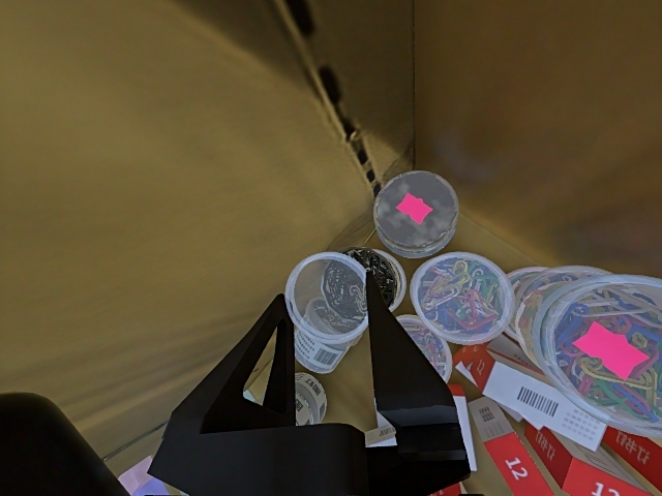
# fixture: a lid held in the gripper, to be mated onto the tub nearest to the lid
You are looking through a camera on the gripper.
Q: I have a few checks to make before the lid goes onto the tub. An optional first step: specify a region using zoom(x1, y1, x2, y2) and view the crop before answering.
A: zoom(260, 240, 430, 410)
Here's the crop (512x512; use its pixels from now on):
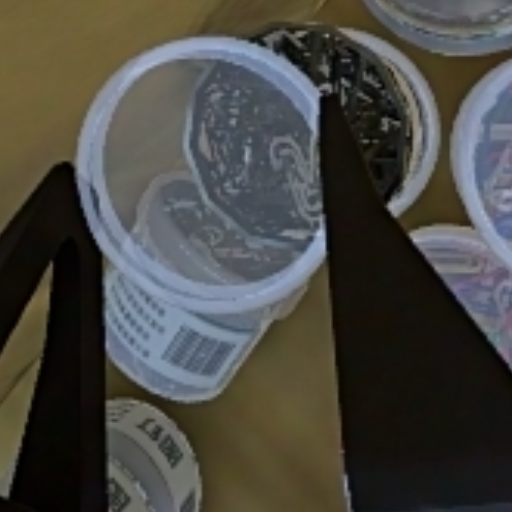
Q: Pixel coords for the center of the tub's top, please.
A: (289, 134)
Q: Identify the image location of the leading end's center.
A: (213, 168)
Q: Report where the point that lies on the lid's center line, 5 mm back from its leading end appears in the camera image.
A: (207, 174)
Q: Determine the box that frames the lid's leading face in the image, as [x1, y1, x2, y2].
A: [91, 36, 347, 298]
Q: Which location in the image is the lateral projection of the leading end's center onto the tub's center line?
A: (281, 135)
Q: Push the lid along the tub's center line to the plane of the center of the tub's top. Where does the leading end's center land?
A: (225, 165)
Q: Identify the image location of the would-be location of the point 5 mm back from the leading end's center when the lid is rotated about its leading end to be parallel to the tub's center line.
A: (205, 170)
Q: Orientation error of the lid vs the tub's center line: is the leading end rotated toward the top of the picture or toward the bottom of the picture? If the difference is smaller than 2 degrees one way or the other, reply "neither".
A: Up
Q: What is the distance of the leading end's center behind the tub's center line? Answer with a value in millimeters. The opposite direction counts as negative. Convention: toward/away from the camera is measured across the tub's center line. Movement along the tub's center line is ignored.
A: 16
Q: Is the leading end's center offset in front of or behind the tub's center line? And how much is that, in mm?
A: 16 mm behind
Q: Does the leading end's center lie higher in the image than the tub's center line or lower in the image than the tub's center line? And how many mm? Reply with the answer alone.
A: 4 mm lower
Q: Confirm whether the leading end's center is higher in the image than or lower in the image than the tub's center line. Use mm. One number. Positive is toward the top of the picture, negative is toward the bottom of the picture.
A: -4
